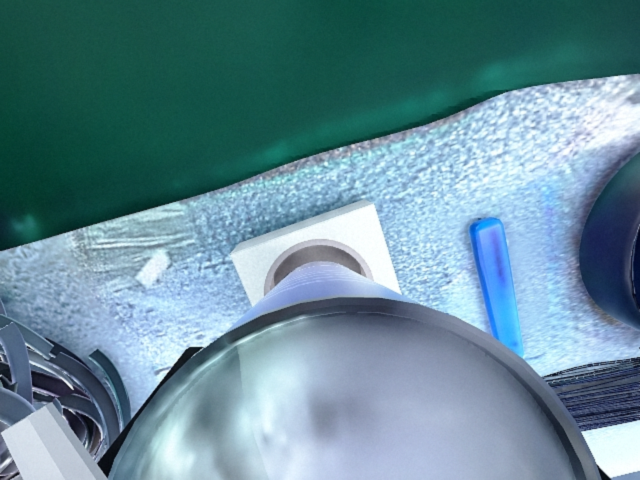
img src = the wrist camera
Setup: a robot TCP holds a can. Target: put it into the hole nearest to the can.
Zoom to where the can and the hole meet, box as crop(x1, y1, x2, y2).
crop(190, 130, 540, 480)
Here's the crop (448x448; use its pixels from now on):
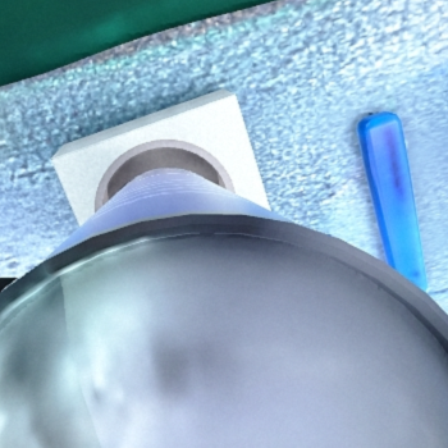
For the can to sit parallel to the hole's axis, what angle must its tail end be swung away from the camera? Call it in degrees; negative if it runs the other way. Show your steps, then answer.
Leading end at (168, 233)
50 mm back along its center line: (172, 259)
If it were straight, that would be at (176, 292)
The difference has a component of 30.1 px toward the camera
At about 2.34 px/mm, that's 30.1 / 2.34 = 12.9 mm
Its tail end leans asin(12.9 / 50) = 15° that way, so its leading end points away from the camera
Answer: 15
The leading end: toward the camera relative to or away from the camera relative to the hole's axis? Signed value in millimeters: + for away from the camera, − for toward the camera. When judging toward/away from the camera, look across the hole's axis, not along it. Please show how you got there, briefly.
Leading end at (168, 233), hole at (166, 208)
Gap along the axis ≈ 12.8 mm
Pushed straight in, it lands at (167, 223)
Its miss has a component of 14.4 px away from the camera
Scale that way ≈ 1.74 px/mm
Offset = 14.4 / 1.74 = 8.3 mm
Answer: 8.3
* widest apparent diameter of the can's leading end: 133 px
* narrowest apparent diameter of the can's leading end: 131 px
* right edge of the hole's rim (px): (228, 200)
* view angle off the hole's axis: 23°
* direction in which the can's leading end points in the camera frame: [-0.02, 0.04, 1.00]
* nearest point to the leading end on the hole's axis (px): (167, 218)
